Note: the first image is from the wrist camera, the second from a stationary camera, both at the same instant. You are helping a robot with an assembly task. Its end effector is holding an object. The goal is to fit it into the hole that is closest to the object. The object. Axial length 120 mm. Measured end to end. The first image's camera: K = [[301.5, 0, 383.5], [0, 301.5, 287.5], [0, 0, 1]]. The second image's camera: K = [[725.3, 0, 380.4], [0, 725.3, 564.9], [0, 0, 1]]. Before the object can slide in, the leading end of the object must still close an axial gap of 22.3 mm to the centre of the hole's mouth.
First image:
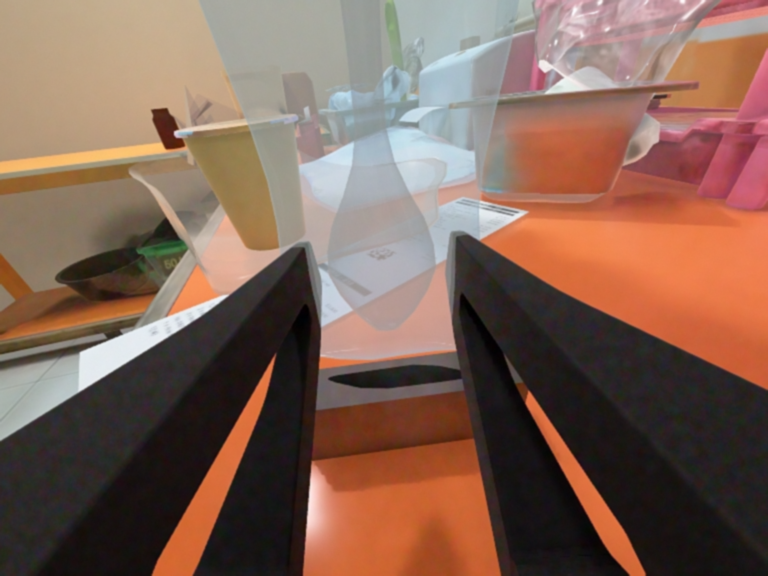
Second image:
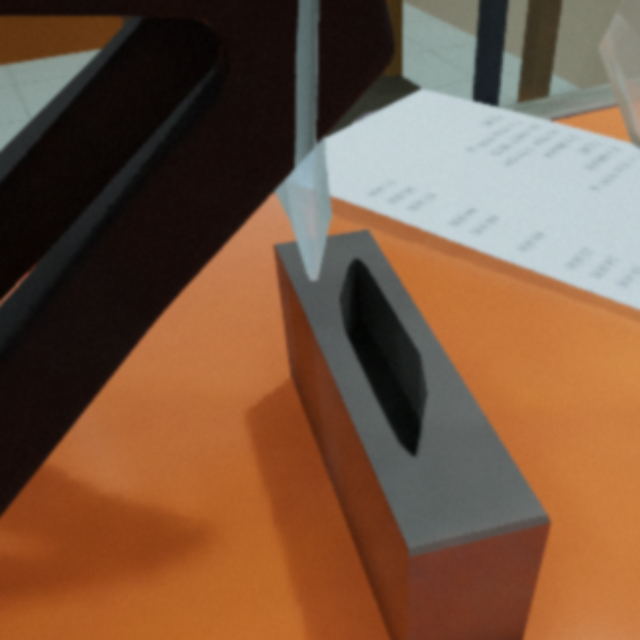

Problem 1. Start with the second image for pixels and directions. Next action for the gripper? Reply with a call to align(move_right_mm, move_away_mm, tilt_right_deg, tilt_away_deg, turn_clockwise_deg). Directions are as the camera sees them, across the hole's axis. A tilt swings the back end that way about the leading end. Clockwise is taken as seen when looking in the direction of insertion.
align(11.3, -1.1, -3, 1, 0)
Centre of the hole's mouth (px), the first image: (401, 376)
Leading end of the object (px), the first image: (389, 353)
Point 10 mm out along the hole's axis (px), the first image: (399, 355)
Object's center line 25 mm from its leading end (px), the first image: (382, 271)
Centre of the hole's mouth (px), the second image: (381, 342)
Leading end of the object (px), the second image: (289, 187)
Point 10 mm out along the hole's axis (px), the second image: (380, 279)
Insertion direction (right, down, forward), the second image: [0.02, 0.64, 0.77]
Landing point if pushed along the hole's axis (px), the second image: (305, 342)
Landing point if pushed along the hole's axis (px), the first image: (394, 404)
